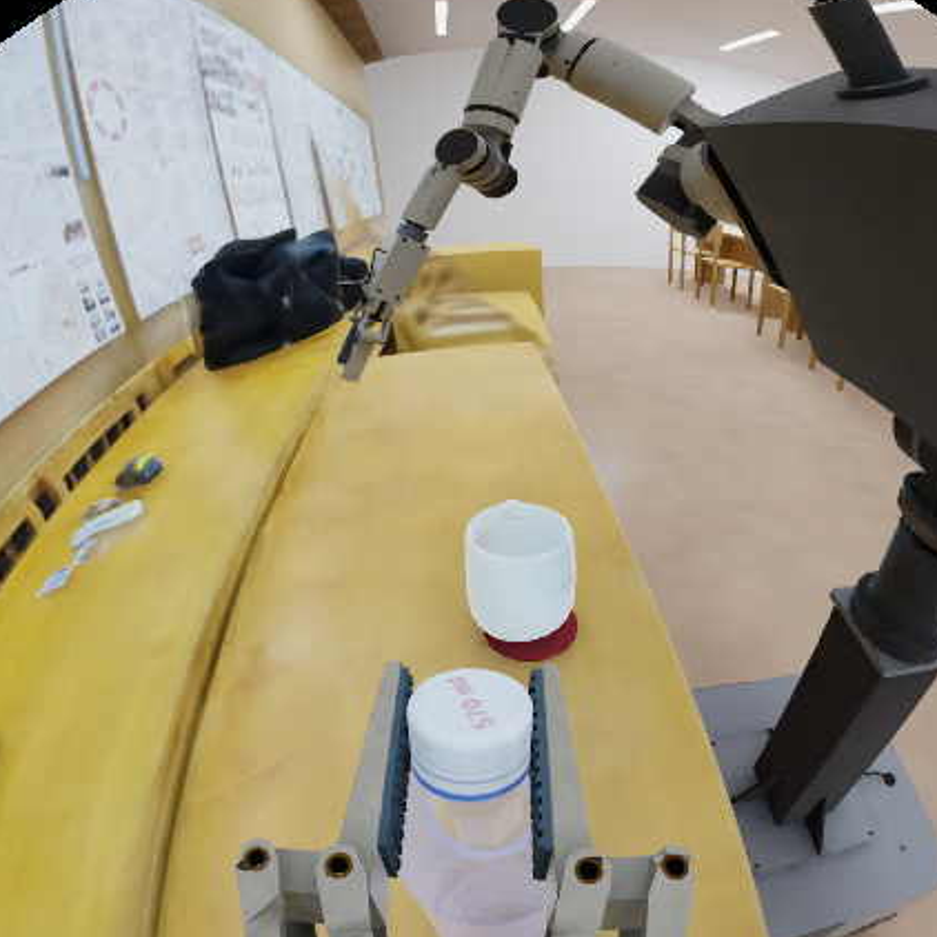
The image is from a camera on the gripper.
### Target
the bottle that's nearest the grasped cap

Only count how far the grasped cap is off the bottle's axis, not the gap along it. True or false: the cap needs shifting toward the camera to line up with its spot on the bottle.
True
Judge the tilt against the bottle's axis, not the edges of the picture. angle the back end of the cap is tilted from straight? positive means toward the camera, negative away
-14°
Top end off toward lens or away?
away
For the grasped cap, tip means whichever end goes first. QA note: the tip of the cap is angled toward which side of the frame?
Left
